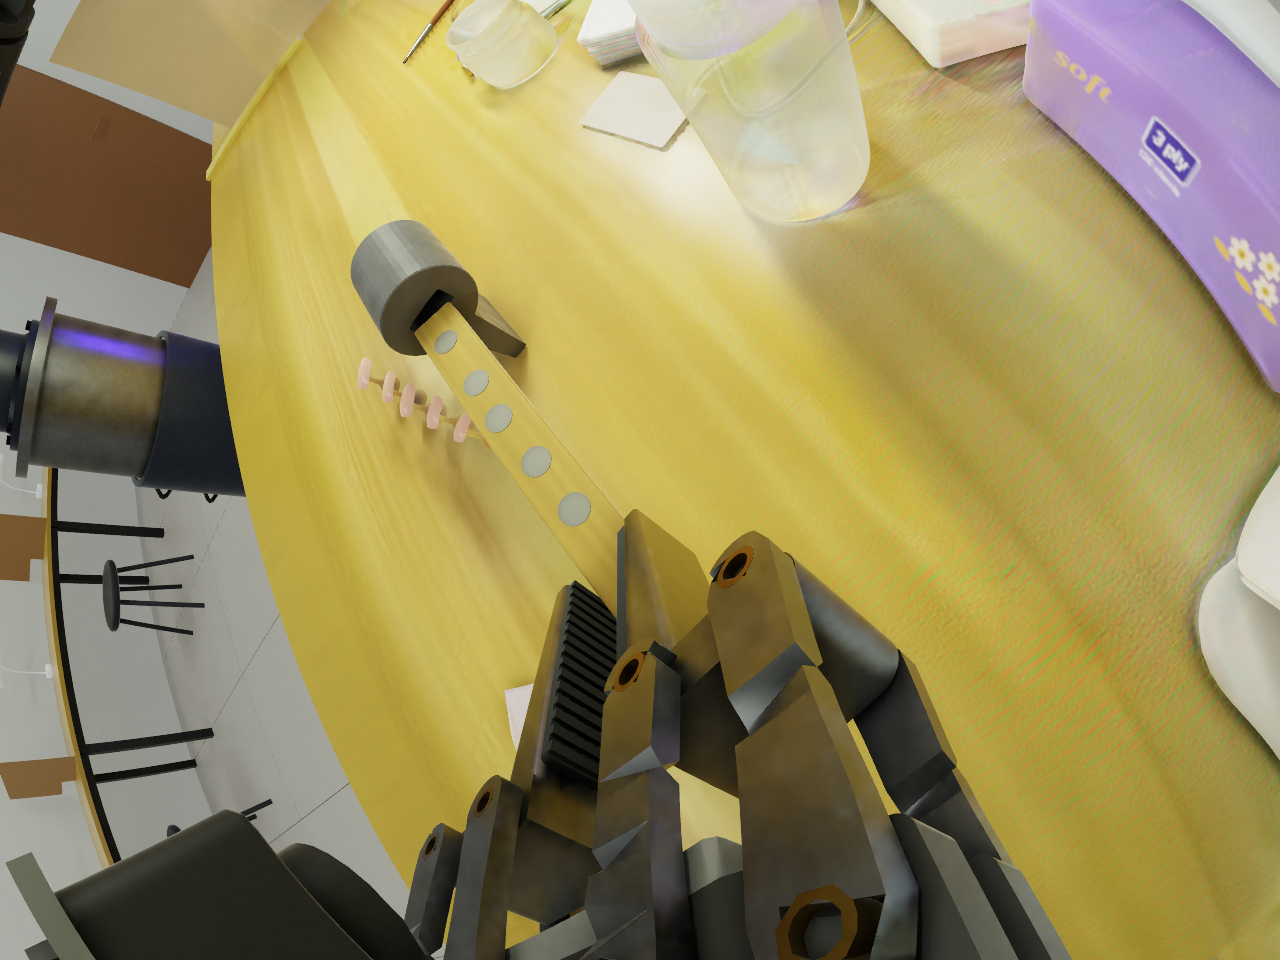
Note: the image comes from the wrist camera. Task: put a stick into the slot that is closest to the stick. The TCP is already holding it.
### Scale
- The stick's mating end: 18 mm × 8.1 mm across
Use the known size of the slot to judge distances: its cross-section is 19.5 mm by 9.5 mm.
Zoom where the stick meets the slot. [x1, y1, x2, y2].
[380, 260, 580, 460]
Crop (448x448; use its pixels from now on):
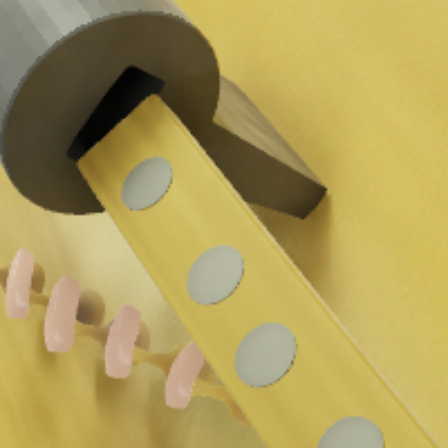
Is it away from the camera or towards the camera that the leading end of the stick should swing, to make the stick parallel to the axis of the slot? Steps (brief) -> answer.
If it were straight, the stick would be seen about 42° from end-on
It's seen about 40° from end-on
Its rear end leans 42 - 40 = 2° towards the camera, so its leading end points away from the camera
Answer: Towards
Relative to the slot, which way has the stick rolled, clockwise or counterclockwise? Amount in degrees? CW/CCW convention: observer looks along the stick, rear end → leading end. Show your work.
Across its leading end, its midline runs from (86, 174) to (164, 102)
Matched to the slot, that would run from (95, 179) to (155, 96)
So it's rolled about 16° clockwise
Answer: Clockwise, 16 degrees
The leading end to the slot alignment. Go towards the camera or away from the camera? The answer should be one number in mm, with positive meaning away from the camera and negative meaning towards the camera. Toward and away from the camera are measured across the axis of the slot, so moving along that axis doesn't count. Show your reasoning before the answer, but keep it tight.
Leading end at (125, 138), slot at (114, 118)
Gap along the axis ≈ 2.2 mm
Pushed straight in, it lands at (120, 131)
Its miss has a component of 13.6 px away from the camera
Scale that way ≈ 4.27 px/mm
Offset = 13.6 / 4.27 = 3.2 mm
Answer: -3.2
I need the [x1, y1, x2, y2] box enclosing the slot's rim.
[62, 63, 167, 170]
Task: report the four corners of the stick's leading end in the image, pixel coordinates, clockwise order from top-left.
(73, 162), (152, 90), (176, 115), (98, 185)
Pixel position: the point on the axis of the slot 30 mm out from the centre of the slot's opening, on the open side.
(188, 220)
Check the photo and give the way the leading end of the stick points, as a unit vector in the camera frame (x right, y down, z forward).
[-0.60, -0.69, 0.41]
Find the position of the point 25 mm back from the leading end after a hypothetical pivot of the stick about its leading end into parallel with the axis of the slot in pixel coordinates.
(186, 223)
